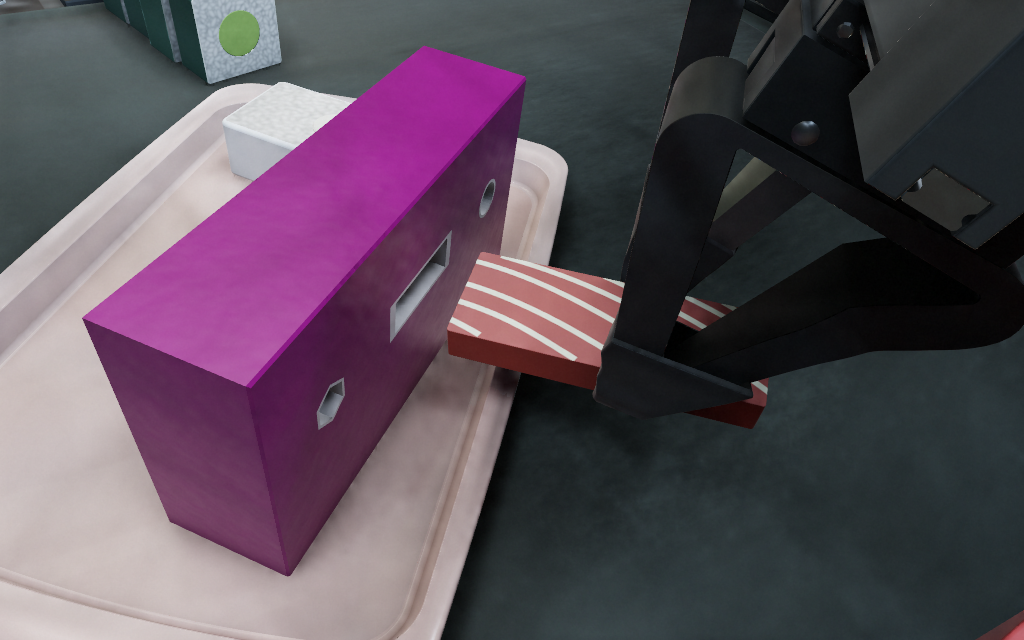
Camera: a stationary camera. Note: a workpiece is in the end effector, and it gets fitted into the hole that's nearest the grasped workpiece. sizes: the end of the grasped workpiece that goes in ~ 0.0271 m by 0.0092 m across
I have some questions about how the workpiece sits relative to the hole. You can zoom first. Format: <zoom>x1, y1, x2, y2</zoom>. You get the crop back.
<zoom>300, 170, 640, 510</zoom>
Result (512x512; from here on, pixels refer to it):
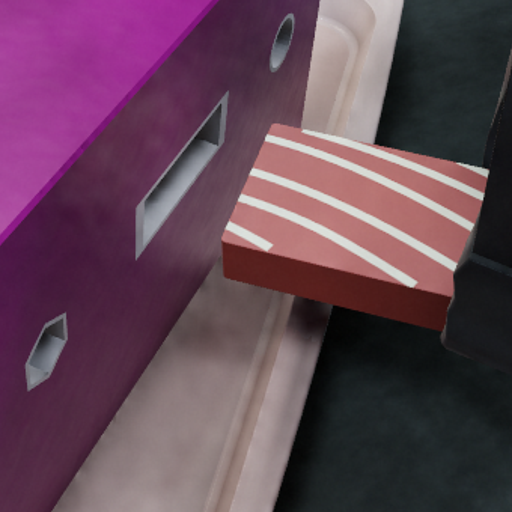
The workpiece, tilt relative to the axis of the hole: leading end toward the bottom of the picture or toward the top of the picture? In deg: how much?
7.1° down
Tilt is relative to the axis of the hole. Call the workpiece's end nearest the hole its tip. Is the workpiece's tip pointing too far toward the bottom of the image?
Yes
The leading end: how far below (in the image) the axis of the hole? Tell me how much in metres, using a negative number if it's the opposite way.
0.000
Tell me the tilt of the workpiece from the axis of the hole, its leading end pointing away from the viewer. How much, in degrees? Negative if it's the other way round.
-0.5
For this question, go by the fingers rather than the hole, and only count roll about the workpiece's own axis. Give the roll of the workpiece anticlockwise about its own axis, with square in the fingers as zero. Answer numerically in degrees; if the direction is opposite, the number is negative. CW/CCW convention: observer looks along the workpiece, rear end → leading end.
6.0
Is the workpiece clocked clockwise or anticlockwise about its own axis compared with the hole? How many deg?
6.0° anticlockwise
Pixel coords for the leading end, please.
(246, 197)
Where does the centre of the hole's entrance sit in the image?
(184, 171)
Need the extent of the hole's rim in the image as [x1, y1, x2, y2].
[143, 101, 222, 246]
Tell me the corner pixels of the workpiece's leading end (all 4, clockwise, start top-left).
(271, 121), (272, 160), (220, 277), (217, 240)
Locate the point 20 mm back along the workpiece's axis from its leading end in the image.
(365, 225)
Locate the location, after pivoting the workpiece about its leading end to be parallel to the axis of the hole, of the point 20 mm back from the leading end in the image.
(360, 239)
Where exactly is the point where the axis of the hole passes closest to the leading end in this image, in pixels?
(247, 195)
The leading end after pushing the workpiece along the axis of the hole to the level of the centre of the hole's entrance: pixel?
(183, 173)
